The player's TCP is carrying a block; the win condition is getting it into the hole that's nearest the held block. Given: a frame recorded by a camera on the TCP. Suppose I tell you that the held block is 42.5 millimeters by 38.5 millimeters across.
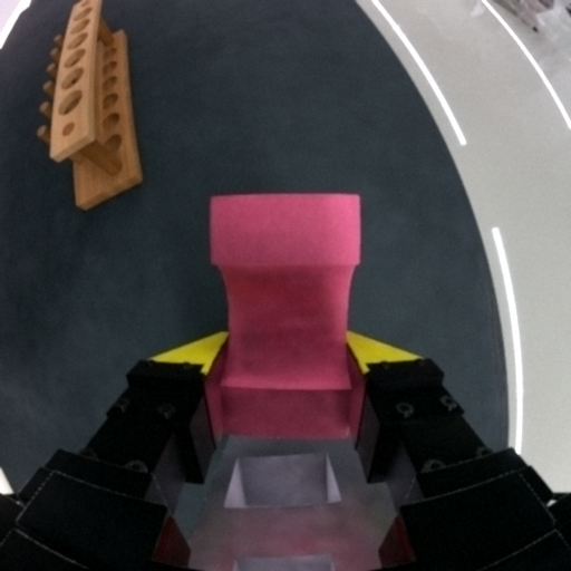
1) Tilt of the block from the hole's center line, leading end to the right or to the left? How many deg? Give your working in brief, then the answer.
Leading end at [287, 409]
50 mm back along its center line: [287, 282]
If it were straight, that would be at [277, 282]
The difference has a component of 8.5 px to the right
At about 2.77 px/mm, that's 8.5 / 2.77 = 3.1 mm
Its back end leans asin(3.1 / 50) = 4° that way, so its leading end points to the left
Answer: left, 4 degrees
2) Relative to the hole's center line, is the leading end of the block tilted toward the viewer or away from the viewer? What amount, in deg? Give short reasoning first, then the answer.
If it were straight, the block would be seen about 68° from end-on
It's seen about 58° from end-on
Its back end leans 68 - 58 = 10° toward the viewer, so its leading end points away from the viewer
Answer: away, 10 degrees
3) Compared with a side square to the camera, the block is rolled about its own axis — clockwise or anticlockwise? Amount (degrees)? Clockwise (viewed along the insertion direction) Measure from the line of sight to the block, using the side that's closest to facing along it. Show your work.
Across its leading end, its midline runs from [234, 406] to [341, 409]
Square to the camera, that would run from [233, 407] to [340, 407]
So it's rolled about 3° clockwise
Answer: clockwise, 3 degrees
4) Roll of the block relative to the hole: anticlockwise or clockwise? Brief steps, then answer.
Across its leading end, its midline runs from [234, 406] to [341, 409]
Matched to the hole, that would run from [233, 408] to [340, 406]
So it's rolled about 4° clockwise
Answer: clockwise
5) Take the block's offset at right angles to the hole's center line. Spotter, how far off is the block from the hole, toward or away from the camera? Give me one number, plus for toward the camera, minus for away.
+3.1 mm
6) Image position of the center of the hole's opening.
[282, 478]
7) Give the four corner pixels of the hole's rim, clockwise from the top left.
[237, 457], [326, 451], [341, 500], [223, 507]
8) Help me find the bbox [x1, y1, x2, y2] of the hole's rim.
[223, 451, 341, 507]
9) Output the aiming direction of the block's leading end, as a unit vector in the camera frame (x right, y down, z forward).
[0.00, 0.99, 0.13]
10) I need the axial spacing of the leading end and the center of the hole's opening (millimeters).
35.8 mm
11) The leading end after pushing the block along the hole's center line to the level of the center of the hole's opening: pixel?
[293, 481]
